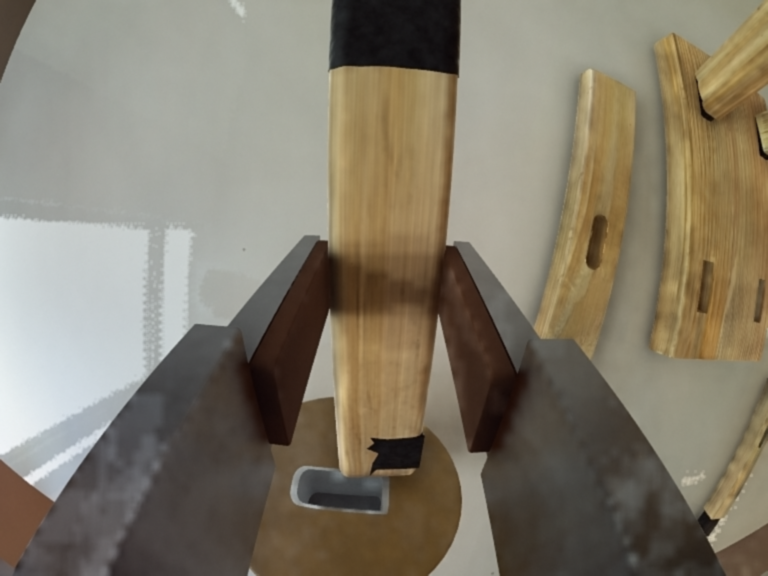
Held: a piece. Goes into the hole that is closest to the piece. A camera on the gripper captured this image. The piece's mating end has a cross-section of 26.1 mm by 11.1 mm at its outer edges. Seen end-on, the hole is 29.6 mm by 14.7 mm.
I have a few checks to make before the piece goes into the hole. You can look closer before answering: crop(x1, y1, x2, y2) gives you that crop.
crop(220, 166, 630, 576)
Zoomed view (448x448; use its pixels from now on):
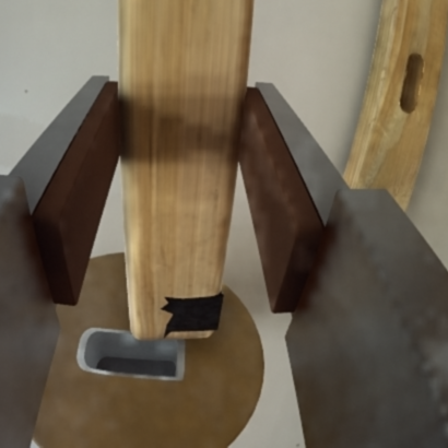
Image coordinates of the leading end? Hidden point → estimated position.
(172, 328)
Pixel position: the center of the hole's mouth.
(130, 353)
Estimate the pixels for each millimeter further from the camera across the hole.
2.8
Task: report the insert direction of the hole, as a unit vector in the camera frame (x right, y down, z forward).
[-0.03, 0.82, 0.57]
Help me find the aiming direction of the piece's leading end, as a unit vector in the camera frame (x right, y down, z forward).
[-0.04, 0.91, 0.41]
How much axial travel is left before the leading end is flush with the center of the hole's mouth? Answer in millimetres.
7.4 mm
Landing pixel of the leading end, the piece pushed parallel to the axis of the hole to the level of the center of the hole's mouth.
(172, 337)
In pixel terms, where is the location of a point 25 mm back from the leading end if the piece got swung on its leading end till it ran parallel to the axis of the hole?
(174, 287)
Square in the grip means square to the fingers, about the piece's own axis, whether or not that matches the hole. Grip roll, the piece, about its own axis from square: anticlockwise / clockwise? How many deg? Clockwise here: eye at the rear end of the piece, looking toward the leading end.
6° anticlockwise
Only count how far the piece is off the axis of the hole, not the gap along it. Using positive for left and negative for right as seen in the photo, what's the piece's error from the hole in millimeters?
-13.6 mm
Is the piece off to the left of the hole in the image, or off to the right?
It's off to the right.
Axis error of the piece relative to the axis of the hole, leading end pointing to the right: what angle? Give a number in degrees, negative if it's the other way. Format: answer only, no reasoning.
-1
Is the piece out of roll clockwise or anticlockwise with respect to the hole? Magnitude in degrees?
7° anticlockwise
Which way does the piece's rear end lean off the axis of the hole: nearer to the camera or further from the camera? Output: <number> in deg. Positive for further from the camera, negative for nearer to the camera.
11
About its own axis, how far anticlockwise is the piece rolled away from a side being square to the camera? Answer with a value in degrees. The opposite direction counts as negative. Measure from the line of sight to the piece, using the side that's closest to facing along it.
6
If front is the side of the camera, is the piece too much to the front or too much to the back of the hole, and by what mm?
Too much to the back, 5.0 mm.
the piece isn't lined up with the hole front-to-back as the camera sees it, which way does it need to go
forward, toward the camera
